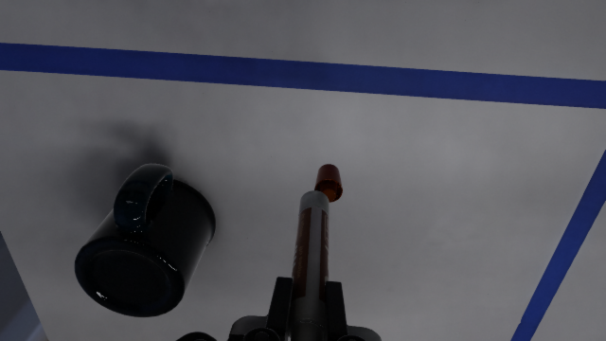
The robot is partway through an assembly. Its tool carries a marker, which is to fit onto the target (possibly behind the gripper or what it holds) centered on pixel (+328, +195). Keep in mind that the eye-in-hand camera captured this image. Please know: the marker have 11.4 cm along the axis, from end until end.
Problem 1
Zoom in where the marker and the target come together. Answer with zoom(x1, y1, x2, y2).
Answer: zoom(250, 170, 350, 270)
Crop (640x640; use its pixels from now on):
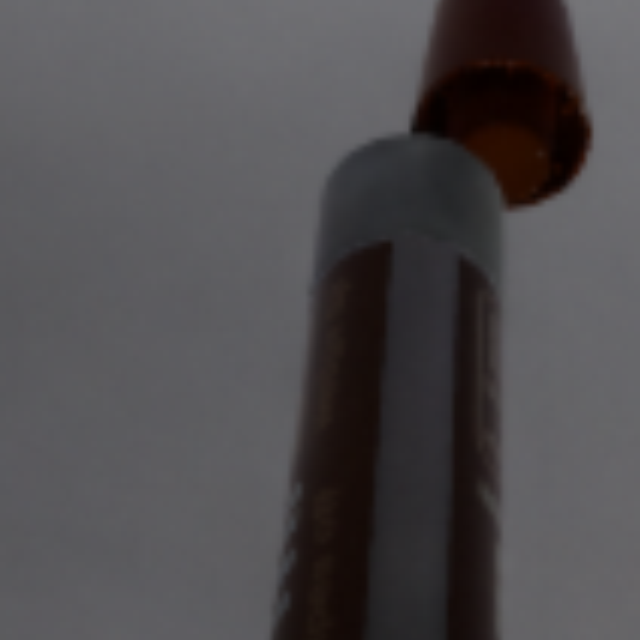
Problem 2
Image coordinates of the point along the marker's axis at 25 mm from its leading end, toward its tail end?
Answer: x=402, y=374
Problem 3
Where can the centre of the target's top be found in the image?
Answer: x=500, y=165
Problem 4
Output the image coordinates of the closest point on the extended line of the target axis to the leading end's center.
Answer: x=501, y=234
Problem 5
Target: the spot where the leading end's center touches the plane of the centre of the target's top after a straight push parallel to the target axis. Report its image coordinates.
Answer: x=415, y=142
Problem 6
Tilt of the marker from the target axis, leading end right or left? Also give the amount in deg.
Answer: 0°
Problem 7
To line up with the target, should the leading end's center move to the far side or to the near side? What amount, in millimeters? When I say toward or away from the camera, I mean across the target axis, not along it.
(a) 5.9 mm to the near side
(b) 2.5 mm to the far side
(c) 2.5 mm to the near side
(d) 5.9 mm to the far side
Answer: b
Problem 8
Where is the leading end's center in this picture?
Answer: x=412, y=210
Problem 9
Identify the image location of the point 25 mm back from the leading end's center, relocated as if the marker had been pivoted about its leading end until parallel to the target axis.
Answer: x=404, y=376
